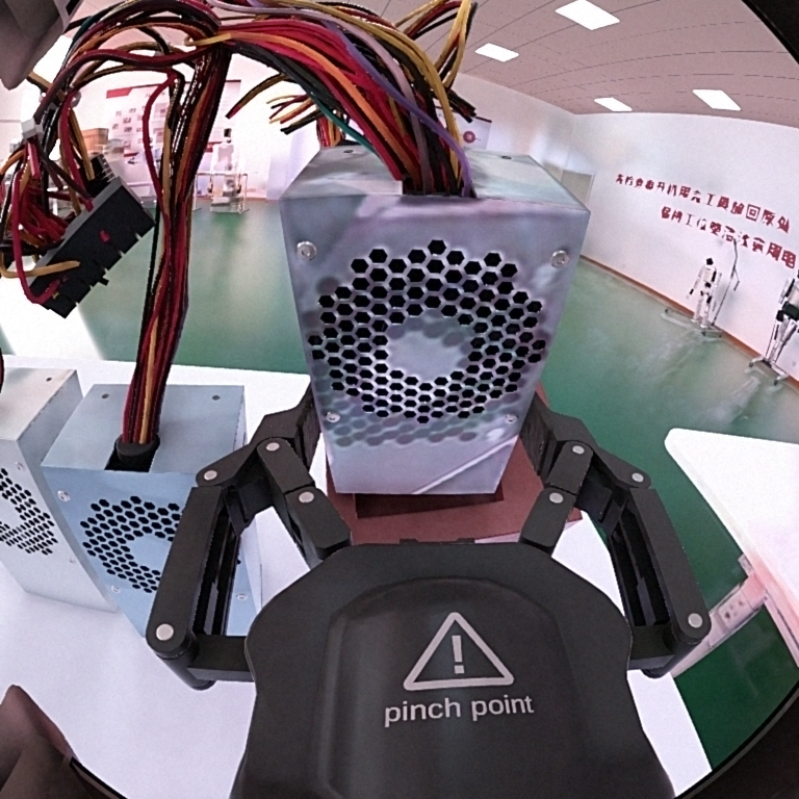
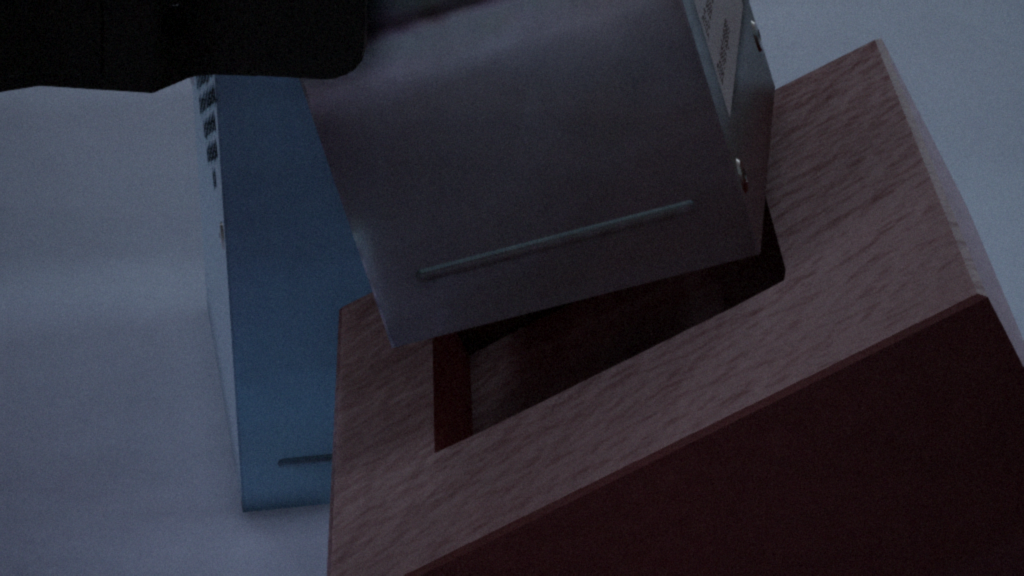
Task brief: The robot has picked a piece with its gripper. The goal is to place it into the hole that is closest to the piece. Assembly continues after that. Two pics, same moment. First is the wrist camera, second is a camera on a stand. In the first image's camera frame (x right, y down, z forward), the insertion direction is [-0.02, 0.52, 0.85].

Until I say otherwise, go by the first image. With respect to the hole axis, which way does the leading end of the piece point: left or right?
right
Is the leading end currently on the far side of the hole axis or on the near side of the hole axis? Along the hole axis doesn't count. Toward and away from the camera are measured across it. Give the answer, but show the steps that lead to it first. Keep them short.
The first image: leading end at (414,444), hole at (423,457)
The second image: leading end at (592,212), hole at (598,283)
Let g be the gap along the axis, d the offset away from the first image's camera, and s the offset to the right in the first image
s ≈ -6.2 mm
In the first image it looks 6.5 mm out along the axis: 0.4 g + 0.92 d + 0.03 s = 6.5
In the second image it looks 11.3 mm out along the axis: 0.95 g - 0.12 d - 0.29 s = 11.3
Solving: g = 10.4 mm, d = 2.8 mm
Answer: far side
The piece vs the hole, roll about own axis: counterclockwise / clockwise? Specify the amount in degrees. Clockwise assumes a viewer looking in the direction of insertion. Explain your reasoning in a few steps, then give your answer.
Across its leading end, its midline runs from (341,443) to (487,444)
Matched to the hole, that would run from (341,450) to (485,437)
So it's rolled about 7° clockwise
Answer: clockwise, 7°
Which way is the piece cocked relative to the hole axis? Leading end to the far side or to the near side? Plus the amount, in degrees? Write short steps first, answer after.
Leading end at (414,444)
50 mm back along its center line: (419,382)
If it were straight, that would be at (420,397)
The difference has a component of 15.7 px to the far side
At about 1.82 px/mm, that's 15.7 / 1.82 = 8.6 mm
Its back end leans asin(8.6 / 50) = 10° that way, so its leading end points to the near side
Answer: near side, 10°
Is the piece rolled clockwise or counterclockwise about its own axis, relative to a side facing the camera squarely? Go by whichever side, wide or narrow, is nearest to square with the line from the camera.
counterclockwise
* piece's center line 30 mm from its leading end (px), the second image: (541,54)
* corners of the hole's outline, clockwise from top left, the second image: (431,286), (746,128), (788,279), (434,454)
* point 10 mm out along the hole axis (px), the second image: (572,234)
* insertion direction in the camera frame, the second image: [0.46, 0.84, 0.30]
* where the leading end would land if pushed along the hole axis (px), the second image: (619,262)
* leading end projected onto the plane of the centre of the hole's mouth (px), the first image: (413,451)
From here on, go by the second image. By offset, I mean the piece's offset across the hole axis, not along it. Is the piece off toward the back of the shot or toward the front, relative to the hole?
Toward the back
